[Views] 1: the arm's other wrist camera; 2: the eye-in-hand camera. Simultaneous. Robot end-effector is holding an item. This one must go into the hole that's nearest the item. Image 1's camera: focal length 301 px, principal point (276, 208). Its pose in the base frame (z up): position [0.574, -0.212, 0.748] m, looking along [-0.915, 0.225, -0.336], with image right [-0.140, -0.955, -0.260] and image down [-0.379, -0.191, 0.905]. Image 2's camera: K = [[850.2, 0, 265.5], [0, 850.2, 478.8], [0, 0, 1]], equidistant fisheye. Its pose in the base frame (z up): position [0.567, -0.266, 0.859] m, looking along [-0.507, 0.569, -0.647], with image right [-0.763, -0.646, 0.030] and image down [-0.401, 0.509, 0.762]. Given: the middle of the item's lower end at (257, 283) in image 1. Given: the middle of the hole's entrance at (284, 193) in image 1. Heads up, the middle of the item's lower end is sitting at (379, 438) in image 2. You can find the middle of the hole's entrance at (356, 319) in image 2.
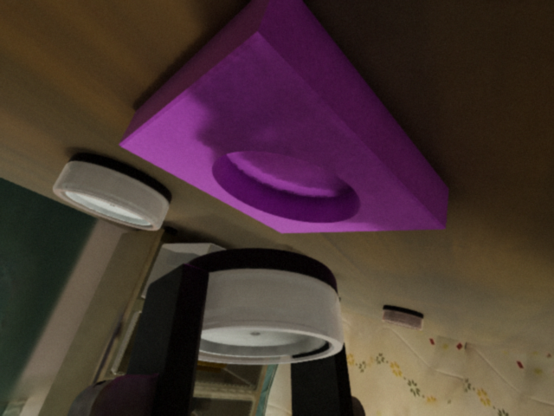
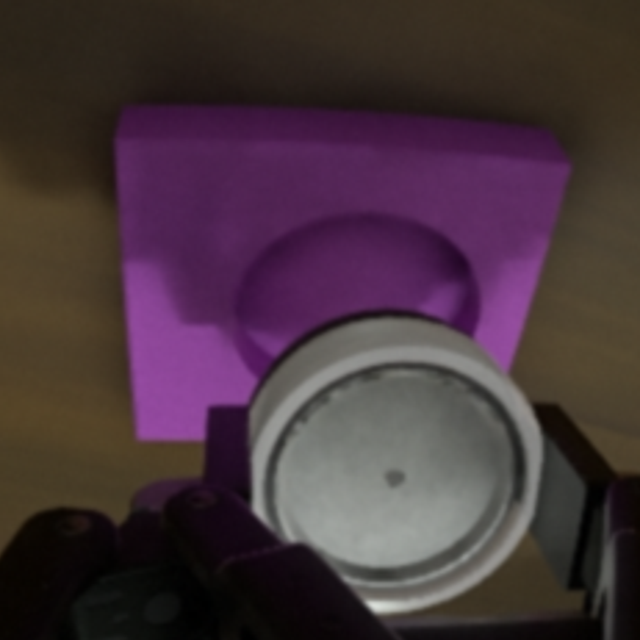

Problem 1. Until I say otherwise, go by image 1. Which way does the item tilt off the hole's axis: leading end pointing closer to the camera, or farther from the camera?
farther
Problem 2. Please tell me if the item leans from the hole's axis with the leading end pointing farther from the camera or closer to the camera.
farther
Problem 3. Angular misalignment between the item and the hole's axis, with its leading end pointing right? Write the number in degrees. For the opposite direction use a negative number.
-13.4
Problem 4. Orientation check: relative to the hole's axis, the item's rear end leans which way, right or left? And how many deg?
13.4° right
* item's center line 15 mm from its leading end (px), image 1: (255, 325)
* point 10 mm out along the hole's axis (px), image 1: (277, 216)
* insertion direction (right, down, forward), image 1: [0.26, -0.91, 0.34]
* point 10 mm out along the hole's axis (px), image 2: (361, 346)
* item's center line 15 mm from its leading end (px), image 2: (391, 471)
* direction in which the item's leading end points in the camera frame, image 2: [-0.04, -0.47, 0.88]
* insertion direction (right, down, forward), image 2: [-0.03, -0.76, 0.65]
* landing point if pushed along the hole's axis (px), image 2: (360, 327)
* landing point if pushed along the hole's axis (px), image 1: (282, 195)
